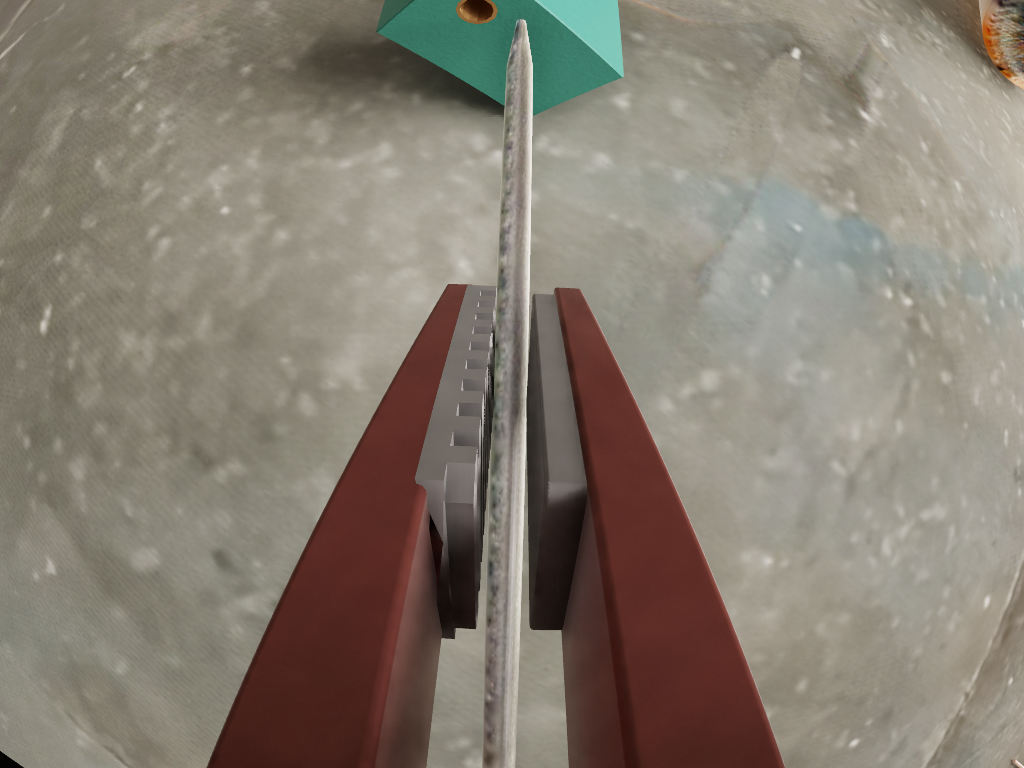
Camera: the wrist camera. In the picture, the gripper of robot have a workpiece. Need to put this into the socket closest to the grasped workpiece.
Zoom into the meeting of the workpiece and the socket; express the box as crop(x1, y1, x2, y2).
crop(400, 0, 630, 230)
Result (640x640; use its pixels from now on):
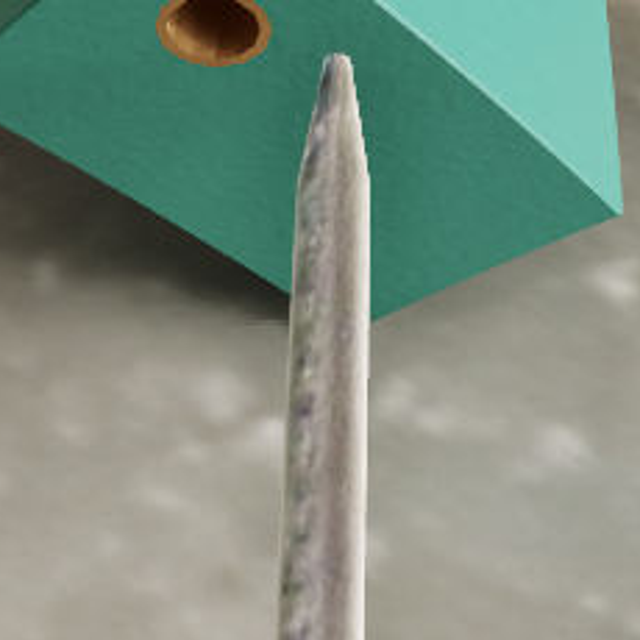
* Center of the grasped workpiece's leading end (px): [337, 62]
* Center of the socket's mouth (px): [213, 28]
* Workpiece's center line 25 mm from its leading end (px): [330, 298]
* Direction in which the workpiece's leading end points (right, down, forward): [0.03, -0.99, 0.14]
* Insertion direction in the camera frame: [0.05, -0.99, 0.11]
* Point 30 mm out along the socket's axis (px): [177, 306]
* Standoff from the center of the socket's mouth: 6.0 mm
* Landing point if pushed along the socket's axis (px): [340, 14]

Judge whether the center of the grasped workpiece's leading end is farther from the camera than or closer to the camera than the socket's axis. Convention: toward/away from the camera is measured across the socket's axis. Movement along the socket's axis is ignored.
Closer

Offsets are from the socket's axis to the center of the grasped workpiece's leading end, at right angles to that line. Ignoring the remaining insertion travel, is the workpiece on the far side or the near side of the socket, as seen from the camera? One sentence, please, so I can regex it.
It is on the near side.

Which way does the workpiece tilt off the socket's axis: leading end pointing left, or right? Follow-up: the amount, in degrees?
1 deg left

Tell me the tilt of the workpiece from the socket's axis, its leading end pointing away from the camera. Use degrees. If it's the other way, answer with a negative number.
2

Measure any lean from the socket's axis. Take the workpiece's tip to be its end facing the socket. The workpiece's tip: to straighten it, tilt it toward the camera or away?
Toward, by 2°.
